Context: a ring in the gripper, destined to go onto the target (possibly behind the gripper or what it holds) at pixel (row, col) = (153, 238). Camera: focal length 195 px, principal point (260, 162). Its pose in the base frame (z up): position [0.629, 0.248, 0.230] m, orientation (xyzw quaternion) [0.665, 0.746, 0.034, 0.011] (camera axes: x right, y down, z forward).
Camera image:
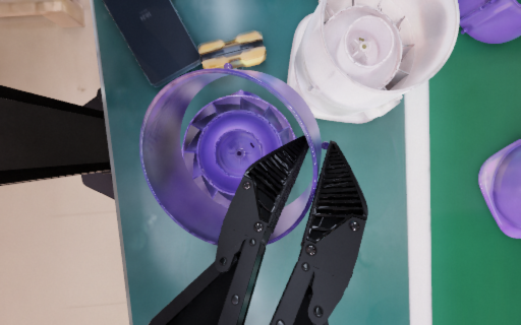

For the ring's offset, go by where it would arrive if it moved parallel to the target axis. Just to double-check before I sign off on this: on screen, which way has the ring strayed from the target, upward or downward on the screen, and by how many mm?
Upward, 2.4 mm

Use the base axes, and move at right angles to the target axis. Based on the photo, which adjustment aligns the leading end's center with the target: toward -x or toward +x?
+x

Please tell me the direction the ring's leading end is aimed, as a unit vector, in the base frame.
[-0.28, 0.23, -0.93]

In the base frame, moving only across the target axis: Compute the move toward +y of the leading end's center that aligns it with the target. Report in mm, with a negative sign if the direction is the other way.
-6.8

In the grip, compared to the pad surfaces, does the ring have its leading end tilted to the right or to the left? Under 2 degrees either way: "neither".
left

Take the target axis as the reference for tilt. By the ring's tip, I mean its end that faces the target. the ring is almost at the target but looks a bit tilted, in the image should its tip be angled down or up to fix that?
its tip should be angled down.

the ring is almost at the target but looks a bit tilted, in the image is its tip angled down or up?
its tip is angled up.

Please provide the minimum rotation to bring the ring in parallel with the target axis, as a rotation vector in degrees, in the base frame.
[-13, -16, 0]

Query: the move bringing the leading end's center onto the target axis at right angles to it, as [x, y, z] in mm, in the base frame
[3.2, -6.8, 0.0]
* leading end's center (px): (244, 151)
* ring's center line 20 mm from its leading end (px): (236, 158)
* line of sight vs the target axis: 4.9 degrees
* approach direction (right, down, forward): [-0.03, -0.07, 1.00]
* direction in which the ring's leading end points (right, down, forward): [0.23, -0.31, 0.92]
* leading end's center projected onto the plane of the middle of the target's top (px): (245, 151)
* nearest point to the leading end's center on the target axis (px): (235, 154)
